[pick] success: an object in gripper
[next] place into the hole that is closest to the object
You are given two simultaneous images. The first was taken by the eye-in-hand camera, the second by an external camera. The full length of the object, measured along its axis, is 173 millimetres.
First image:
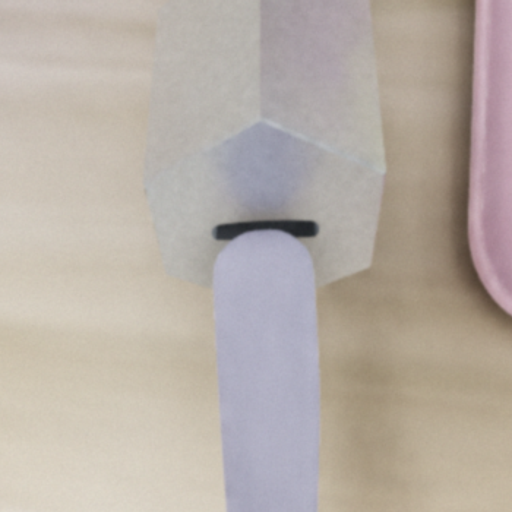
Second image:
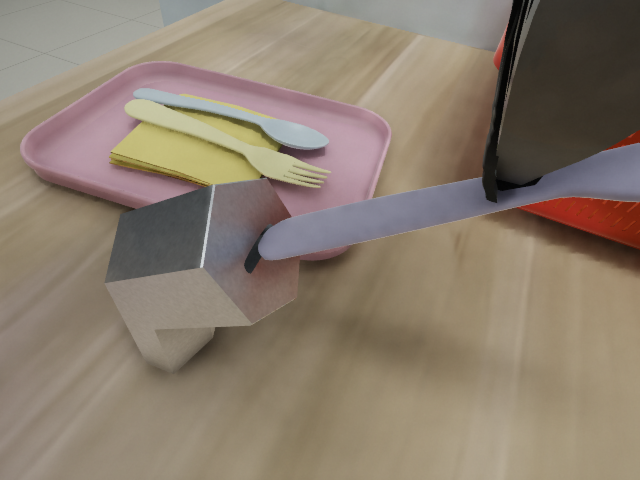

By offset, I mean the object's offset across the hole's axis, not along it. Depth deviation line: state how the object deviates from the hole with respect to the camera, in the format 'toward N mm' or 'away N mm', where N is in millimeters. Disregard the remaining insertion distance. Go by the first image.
toward 2 mm
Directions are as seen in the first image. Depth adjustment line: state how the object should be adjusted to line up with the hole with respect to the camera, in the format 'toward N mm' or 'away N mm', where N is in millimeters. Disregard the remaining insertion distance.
away 2 mm
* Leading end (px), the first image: (264, 232)
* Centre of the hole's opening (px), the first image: (265, 229)
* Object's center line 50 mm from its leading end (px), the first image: (264, 458)
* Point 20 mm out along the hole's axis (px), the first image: (265, 310)
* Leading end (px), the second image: (262, 240)
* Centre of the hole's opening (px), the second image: (260, 246)
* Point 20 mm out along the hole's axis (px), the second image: (307, 238)
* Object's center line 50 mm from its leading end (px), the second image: (403, 213)
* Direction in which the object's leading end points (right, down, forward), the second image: [-0.83, 0.15, 0.54]
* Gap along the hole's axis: 0.003 m
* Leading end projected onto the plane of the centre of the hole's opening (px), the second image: (256, 241)
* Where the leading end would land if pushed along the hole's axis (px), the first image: (264, 221)
